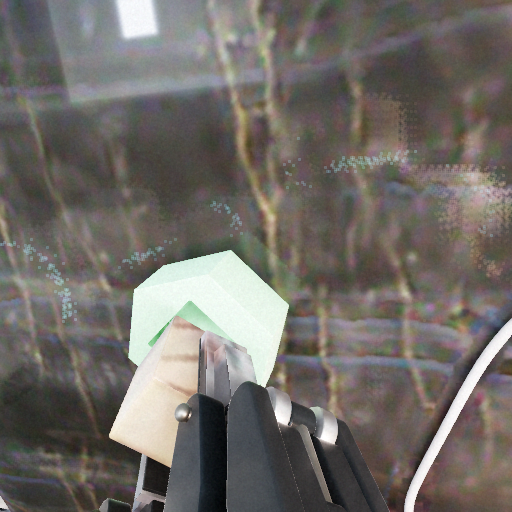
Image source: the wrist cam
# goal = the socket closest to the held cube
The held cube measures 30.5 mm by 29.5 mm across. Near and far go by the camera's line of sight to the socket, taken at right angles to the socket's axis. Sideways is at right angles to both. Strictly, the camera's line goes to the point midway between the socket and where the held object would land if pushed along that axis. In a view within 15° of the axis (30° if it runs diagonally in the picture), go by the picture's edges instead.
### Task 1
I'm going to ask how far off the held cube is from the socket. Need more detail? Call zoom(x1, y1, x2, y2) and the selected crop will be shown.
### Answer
zoom(40, 220, 330, 510)
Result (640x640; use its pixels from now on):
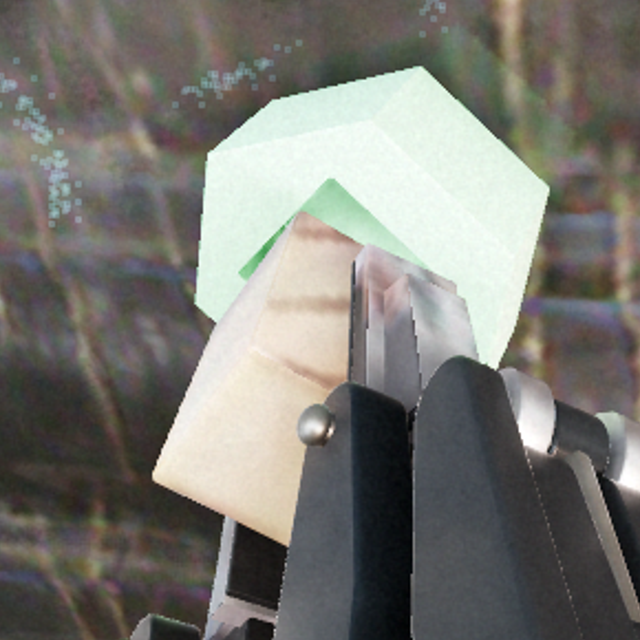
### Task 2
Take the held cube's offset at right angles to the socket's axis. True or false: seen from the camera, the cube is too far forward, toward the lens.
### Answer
True
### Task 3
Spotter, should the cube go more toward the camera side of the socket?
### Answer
No
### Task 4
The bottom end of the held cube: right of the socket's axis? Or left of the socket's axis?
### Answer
right
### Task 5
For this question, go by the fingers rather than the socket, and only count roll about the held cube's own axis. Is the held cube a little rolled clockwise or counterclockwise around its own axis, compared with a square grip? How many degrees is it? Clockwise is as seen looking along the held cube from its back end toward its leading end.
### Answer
0.0°
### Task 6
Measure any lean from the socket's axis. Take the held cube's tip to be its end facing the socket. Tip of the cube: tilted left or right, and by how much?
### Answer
Left by 13.7°
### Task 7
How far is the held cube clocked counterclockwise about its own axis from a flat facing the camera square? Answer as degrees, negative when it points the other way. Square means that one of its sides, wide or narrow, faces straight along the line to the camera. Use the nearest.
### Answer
-18.5
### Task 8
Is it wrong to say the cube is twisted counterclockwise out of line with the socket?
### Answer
No
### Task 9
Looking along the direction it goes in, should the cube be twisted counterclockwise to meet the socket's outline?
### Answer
No.
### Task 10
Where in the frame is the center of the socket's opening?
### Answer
(343, 283)
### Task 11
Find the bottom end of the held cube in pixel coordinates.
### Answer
(331, 310)
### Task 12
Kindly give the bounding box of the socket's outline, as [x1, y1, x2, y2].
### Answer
[236, 175, 457, 382]
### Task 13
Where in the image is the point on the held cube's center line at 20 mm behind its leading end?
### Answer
(308, 393)
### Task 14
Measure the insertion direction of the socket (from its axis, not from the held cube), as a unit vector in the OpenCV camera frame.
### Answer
[0.29, -0.36, 0.89]
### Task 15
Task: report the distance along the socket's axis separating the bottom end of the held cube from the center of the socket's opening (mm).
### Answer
22.9
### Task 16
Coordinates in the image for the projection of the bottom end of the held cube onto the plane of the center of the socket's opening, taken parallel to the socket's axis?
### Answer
(381, 242)
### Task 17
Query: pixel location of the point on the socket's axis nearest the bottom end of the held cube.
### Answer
(291, 353)
